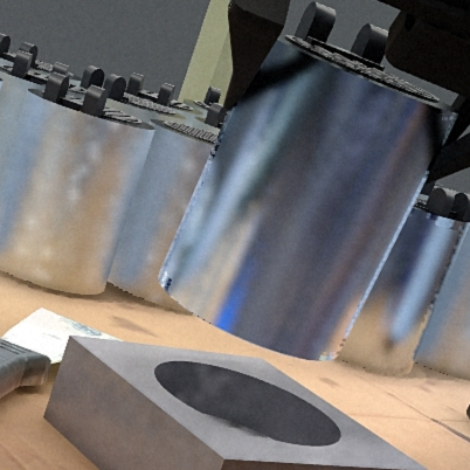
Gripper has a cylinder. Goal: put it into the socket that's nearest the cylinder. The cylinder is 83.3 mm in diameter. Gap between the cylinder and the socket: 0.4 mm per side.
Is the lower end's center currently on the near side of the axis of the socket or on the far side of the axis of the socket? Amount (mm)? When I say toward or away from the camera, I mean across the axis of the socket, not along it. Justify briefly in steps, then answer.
Lower end at (248, 313), socket at (247, 401)
Gap along the axis ≈ 35.1 mm
Pushed straight in, it lands at (220, 388)
Its miss has a component of 3.4 px to the far side
Scale that way ≈ 0.63 px/mm
Offset = 3.4 / 0.63 = 5.4 mm
=> 5.4 mm to the far side
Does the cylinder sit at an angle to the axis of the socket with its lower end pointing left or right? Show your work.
Lower end at (248, 313)
50 mm back along its center line: (298, 205)
If it were straight, that would be at (289, 201)
The difference has a component of 9.5 px right
At about 2.44 px/mm, that's 9.5 / 2.44 = 3.9 mm
Its tail end leans asin(3.9 / 50) = 4° that way, so its lower end points left
=> Left
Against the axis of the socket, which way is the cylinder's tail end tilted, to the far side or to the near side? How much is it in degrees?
2° to the near side
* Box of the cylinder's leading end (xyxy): [157, 269, 338, 361]
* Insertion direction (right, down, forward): [-0.29, 0.90, 0.33]
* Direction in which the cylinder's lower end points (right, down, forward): [-0.35, 0.86, 0.37]
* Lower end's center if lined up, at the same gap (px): (275, 326)
